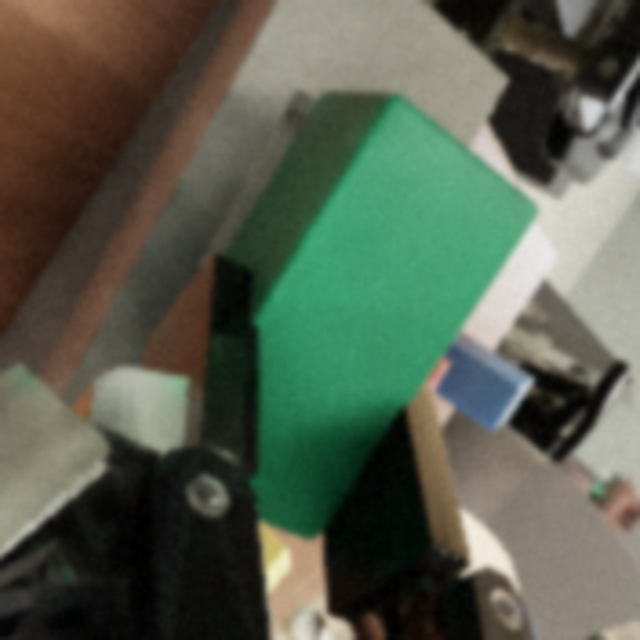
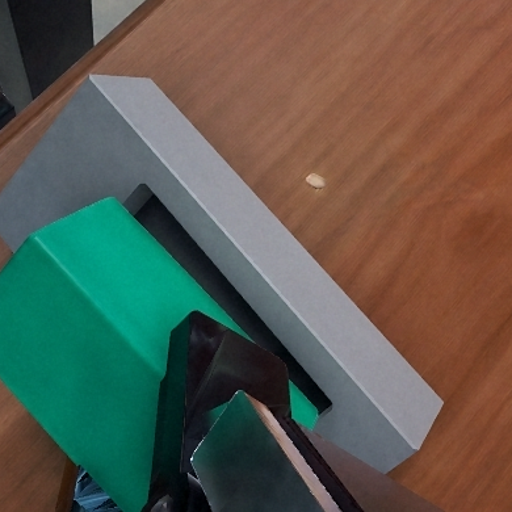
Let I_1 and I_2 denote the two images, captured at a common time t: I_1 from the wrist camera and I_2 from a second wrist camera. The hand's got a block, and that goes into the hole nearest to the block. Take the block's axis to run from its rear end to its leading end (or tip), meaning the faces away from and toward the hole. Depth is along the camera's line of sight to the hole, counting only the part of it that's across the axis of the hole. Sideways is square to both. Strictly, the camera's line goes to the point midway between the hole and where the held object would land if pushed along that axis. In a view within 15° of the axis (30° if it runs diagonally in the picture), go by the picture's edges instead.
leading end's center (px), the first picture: (294, 288)
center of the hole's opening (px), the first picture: (280, 282)
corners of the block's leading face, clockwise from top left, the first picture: (323, 86), (449, 182), (270, 457), (136, 395)
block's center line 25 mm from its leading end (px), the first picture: (343, 334)
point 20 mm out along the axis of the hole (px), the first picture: (326, 300)
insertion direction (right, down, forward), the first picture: [-0.37, -0.25, 0.89]
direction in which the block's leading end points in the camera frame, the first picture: [-0.27, -0.35, 0.89]
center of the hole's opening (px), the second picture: (189, 330)
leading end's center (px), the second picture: (172, 340)
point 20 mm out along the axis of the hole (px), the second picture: (140, 357)
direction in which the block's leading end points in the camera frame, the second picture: [0.43, -0.22, 0.88]
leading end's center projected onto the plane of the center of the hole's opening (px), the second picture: (189, 331)
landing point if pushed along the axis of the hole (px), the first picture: (279, 281)
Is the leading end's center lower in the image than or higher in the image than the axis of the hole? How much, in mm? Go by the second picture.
0 mm
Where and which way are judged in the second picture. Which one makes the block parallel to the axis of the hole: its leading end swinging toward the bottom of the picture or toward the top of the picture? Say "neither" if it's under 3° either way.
down
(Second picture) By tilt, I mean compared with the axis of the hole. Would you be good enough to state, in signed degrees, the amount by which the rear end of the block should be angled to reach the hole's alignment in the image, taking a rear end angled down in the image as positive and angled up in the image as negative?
-8°
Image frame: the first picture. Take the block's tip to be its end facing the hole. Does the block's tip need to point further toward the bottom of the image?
Yes
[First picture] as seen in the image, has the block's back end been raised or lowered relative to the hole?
it's been lowered.
